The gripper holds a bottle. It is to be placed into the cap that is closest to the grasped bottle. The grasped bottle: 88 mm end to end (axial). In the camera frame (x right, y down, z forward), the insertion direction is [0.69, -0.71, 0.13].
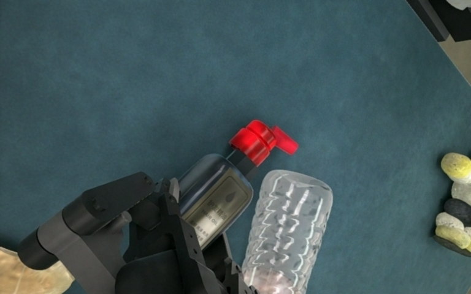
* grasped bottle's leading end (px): x=247, y=160
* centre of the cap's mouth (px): x=242, y=155
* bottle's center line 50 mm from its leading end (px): x=200, y=207
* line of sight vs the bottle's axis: 79°
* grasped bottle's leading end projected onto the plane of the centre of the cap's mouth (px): x=248, y=158
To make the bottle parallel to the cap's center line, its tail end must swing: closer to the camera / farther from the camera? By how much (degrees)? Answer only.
farther, 4°
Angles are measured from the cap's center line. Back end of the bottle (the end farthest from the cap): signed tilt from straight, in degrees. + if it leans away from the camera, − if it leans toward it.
-4°
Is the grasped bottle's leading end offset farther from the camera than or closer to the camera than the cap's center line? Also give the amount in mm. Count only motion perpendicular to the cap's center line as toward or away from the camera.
Can't tell exactly from this view: somewhere between 23.0 mm closer and 3.0 mm farther. I'd look again from closer, or from another side.
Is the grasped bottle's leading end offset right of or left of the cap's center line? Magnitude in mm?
right, 5.7 mm
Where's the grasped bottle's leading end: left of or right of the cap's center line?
right
